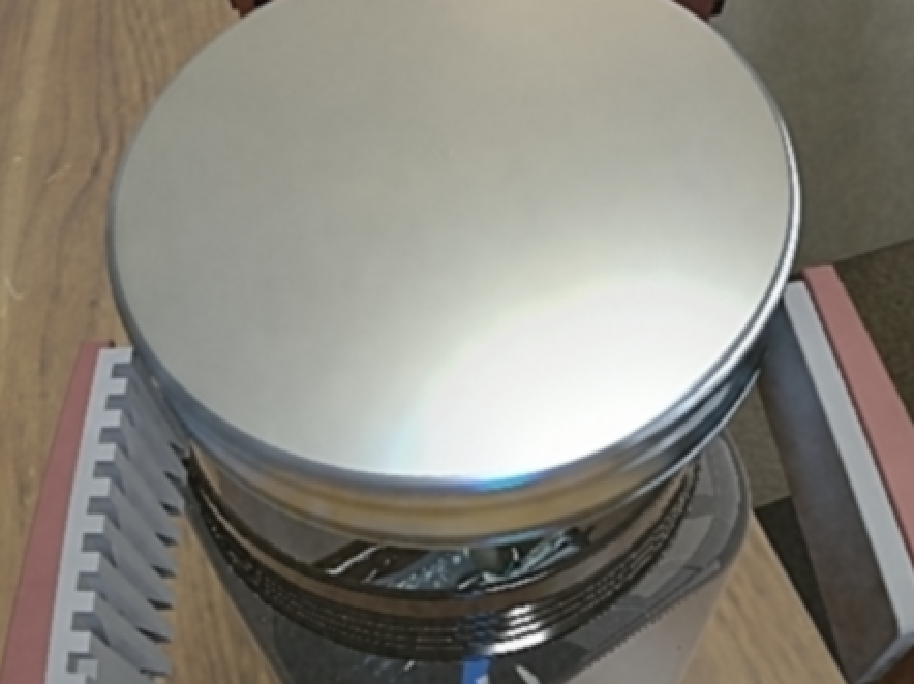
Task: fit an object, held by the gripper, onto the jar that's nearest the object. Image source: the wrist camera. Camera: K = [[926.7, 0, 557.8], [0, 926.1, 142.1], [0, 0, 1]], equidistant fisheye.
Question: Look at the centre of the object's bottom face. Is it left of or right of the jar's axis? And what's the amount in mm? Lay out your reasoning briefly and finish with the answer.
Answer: Bottom at (456, 239), jar at (434, 345)
Gap along the axis ≈ 18.4 mm
Pushed straight on, it lands at (462, 330)
Its miss has a component of 29.0 px right
Scale that way ≈ 7.11 px/mm
Offset = 29.0 / 7.11 = 4.1 mm
Answer: Right, 4.1 mm

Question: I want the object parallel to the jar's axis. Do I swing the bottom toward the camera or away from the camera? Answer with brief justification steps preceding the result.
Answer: If it were straight, the object would be seen about 45° from end-on
It's seen about 38° from end-on
Its rear end leans 45 - 38 = 7° toward the camera, so its bottom points away from the camera
Answer: Toward

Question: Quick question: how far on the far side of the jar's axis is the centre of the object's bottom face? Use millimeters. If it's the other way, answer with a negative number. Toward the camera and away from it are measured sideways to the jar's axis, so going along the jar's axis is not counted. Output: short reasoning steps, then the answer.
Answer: Bottom at (456, 239), jar at (434, 345)
Gap along the axis ≈ 18.4 mm
Pushed straight on, it lands at (462, 330)
Its miss has a component of 12.9 px away from the camera
Scale that way ≈ 5.54 px/mm
Offset = 12.9 / 5.54 = 2.3 mm
Answer: 2.3

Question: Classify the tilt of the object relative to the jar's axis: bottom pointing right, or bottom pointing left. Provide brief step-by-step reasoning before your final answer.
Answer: Bottom at (456, 239)
10 mm back along its center line: (449, 188)
If it were straight, that would be at (453, 181)
The difference has a component of 4.6 px left
At about 8.36 px/mm, that's 4.6 / 8.36 = 0.6 mm
Its rear end leans asin(0.6 / 10) = 3° that way, so its bottom points right
Answer: Right

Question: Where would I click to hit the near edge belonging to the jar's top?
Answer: (457, 600)

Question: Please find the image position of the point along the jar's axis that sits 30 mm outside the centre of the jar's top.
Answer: (419, 186)

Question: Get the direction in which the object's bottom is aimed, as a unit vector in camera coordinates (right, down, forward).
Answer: [0.00, 0.69, 0.73]

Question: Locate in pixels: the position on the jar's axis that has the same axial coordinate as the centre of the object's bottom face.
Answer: (425, 255)
